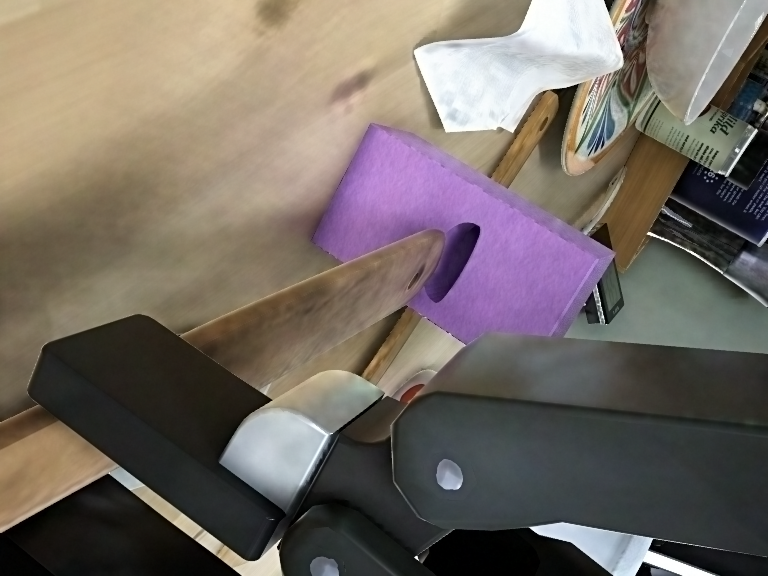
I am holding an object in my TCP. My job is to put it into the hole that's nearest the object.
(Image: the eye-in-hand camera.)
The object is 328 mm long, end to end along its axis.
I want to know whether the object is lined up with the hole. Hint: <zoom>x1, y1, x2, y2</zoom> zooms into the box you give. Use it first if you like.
<zoom>250, 80, 580, 410</zoom>
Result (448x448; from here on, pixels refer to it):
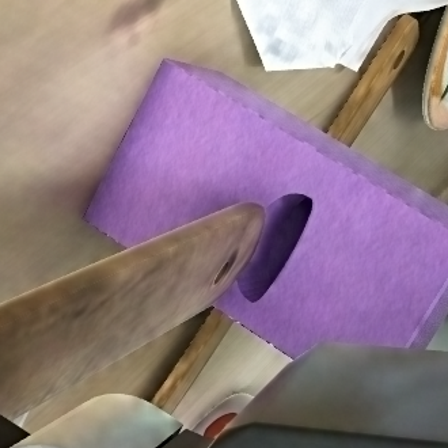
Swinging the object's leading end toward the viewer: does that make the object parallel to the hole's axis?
yes
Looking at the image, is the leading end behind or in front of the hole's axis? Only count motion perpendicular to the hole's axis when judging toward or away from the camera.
behind
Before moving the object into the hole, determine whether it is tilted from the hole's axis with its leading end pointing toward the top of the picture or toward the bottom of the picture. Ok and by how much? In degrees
5° up
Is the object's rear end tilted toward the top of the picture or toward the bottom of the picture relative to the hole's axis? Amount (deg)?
5° down
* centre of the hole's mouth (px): (269, 244)
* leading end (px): (234, 245)
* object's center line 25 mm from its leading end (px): (200, 261)
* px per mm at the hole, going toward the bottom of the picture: 4.2
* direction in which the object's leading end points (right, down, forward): [0.34, -0.17, 0.92]
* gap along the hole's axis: 2.1 mm
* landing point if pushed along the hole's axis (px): (237, 245)
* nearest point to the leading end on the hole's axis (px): (266, 244)
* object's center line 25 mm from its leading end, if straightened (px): (195, 251)
